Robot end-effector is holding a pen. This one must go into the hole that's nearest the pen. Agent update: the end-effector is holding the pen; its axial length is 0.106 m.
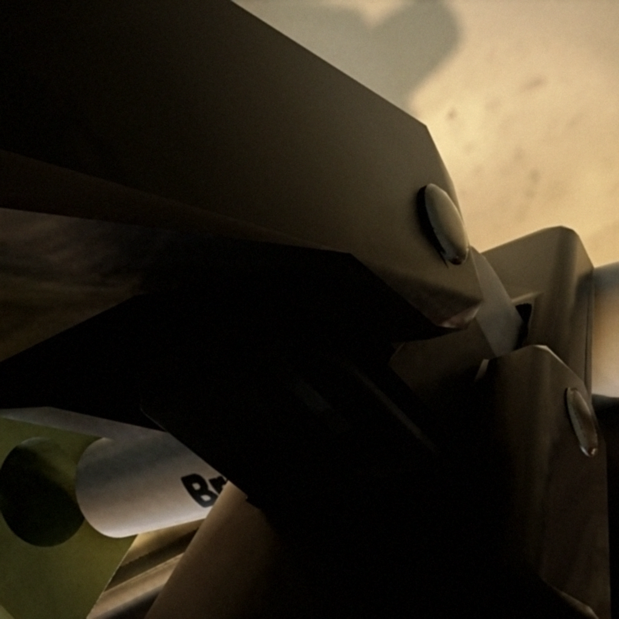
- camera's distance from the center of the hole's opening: 14.2 cm
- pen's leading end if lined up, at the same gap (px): (77, 480)

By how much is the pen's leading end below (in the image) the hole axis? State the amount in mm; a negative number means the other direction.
2.9

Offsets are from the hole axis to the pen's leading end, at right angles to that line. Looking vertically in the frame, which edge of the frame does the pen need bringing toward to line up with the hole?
The top edge
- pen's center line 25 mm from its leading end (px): (218, 454)

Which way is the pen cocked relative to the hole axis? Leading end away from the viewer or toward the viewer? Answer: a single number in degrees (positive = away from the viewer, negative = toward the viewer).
1

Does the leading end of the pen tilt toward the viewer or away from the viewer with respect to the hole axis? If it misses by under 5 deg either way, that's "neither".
neither
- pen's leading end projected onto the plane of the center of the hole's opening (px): (85, 495)
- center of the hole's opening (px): (45, 490)
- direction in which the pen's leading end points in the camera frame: [-0.80, 0.33, 0.50]
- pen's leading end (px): (115, 486)

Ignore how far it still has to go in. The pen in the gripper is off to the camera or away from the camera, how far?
Away from the camera, 8.1 mm.

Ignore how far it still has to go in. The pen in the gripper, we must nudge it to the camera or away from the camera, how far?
To the camera, 8.1 mm.
